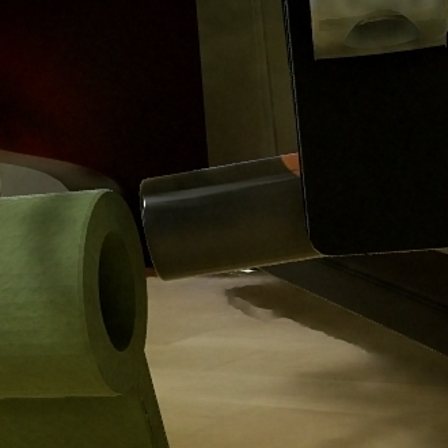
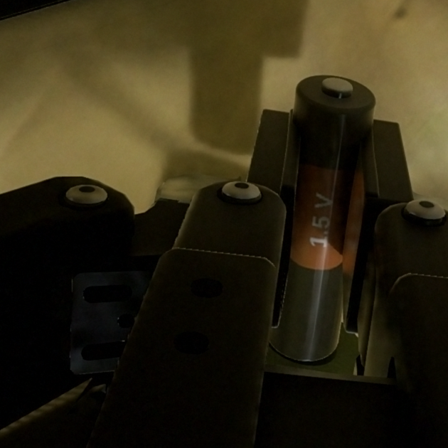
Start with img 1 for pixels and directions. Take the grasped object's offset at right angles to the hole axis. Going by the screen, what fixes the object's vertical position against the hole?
Bring it lower

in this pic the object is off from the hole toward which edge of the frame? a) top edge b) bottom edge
a

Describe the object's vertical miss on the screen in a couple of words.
Too far up

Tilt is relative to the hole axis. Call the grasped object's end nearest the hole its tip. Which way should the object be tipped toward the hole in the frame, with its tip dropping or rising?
rising

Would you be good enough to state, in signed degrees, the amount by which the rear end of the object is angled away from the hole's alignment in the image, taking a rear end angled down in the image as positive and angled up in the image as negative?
-7°

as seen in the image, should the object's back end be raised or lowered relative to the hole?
it should be lowered.

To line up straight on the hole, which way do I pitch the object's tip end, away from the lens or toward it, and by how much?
Away from the lens, 8°

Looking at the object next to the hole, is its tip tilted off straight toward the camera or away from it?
Its tip is tilted off toward the camera.

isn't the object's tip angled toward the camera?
yes
